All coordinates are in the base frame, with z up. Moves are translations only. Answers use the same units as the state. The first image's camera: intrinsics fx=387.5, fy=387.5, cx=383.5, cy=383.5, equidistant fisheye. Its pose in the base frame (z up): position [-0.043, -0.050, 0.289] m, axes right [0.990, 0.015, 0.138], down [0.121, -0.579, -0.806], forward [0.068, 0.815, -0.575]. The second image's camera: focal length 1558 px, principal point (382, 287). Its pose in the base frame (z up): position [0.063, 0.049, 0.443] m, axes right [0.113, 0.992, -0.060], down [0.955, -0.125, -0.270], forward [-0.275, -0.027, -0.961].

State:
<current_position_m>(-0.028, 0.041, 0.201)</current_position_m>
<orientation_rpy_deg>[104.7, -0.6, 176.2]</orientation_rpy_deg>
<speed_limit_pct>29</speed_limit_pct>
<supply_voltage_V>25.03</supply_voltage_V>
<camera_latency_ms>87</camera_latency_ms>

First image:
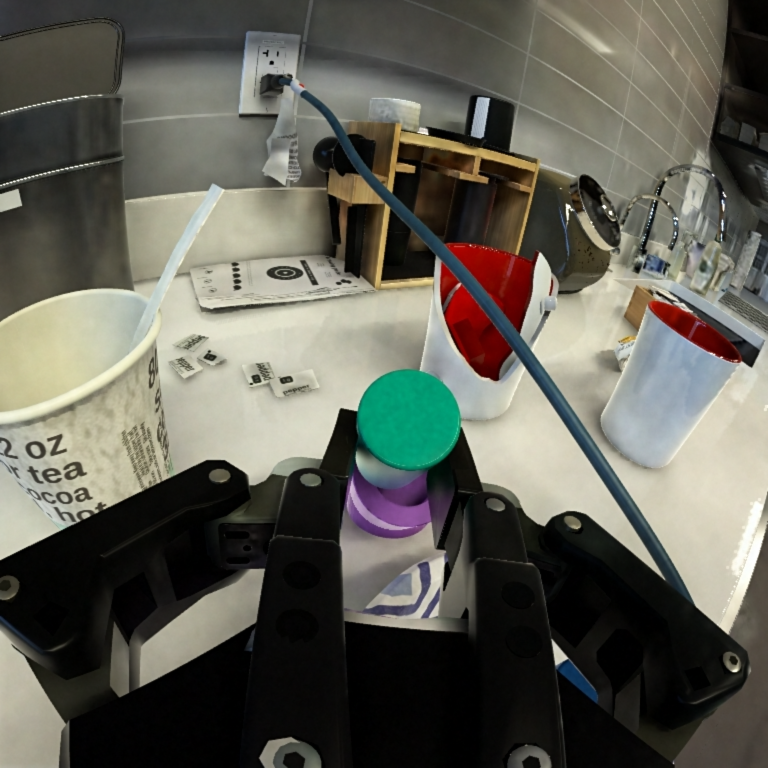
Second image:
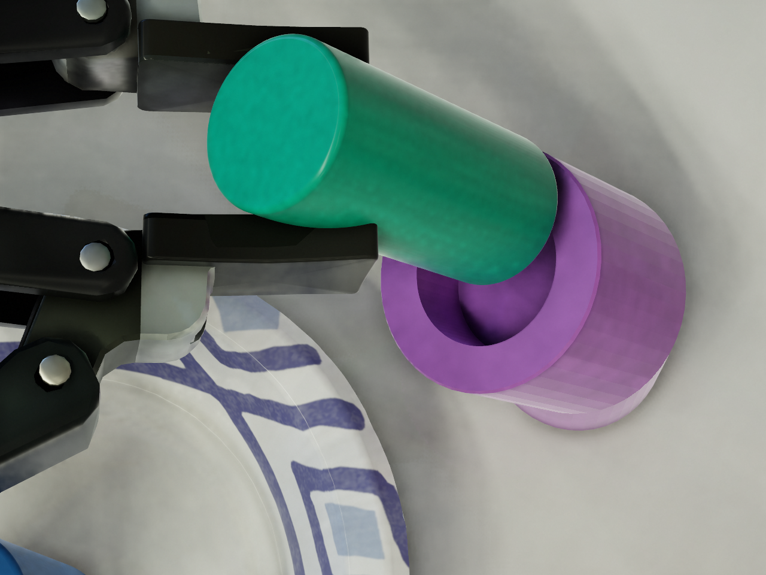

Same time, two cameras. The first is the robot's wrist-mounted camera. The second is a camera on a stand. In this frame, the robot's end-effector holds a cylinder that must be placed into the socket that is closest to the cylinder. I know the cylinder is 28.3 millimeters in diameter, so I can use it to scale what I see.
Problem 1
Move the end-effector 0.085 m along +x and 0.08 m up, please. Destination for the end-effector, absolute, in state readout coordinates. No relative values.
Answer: (0.057, 0.041, 0.281)
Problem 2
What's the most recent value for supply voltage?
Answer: 25.03 V
